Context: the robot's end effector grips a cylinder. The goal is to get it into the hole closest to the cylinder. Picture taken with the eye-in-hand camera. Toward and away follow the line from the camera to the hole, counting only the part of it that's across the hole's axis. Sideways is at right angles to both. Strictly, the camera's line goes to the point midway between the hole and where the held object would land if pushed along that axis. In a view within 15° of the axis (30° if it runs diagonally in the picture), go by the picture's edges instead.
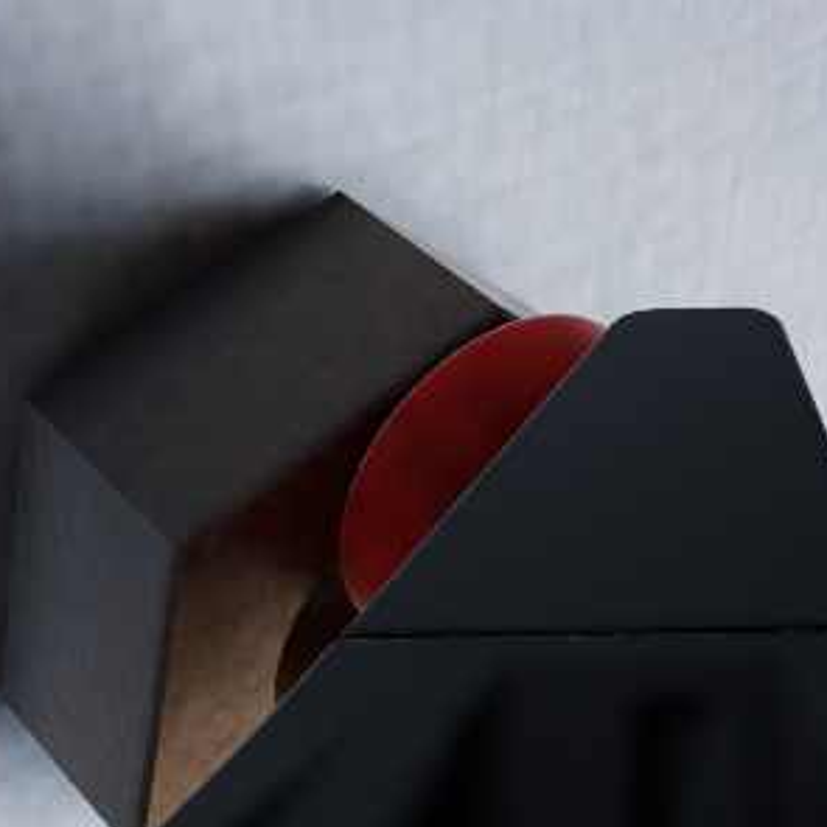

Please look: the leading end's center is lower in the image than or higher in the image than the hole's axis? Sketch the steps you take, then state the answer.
Leading end at (489, 471), hole at (432, 616)
Gap along the axis ≈ 2.5 mm
Pushed straight in, it lands at (468, 455)
Its miss has a component of 146.3 px toward the top of the picture
Scale that way ≈ 12.76 px/mm
Offset = 146.3 / 12.76 = 11.5 mm
So: Higher
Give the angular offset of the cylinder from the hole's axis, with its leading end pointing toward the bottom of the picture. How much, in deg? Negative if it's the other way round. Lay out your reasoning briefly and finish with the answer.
Leading end at (489, 471)
10 mm back along its center line: (575, 543)
If it were straight, that would be at (576, 542)
The difference has a component of 1.3 px toward the bottom of the picture
At about 13.75 px/mm, that's 1.3 / 13.75 = 0.1 mm
Its tail end leans asin(0.1 / 10) = 1° that way, so its leading end points toward the top of the picture
So: -1
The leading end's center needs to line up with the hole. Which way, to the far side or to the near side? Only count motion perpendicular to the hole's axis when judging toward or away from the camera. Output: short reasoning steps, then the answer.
Leading end at (489, 471), hole at (432, 616)
Gap along the axis ≈ 2.5 mm
Pushed straight in, it lands at (468, 455)
Its miss has a component of 78.5 px to the near side
Scale that way ≈ 7.24 px/mm
Offset = 78.5 / 7.24 = 10.8 mm
So: Far side
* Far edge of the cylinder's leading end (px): (559, 541)
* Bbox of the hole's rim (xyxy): [274, 460, 568, 764]
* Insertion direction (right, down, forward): [-0.71, -0.51, 0.49]
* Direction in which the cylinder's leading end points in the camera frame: [-0.71, -0.51, 0.49]
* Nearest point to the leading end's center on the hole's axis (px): (450, 633)
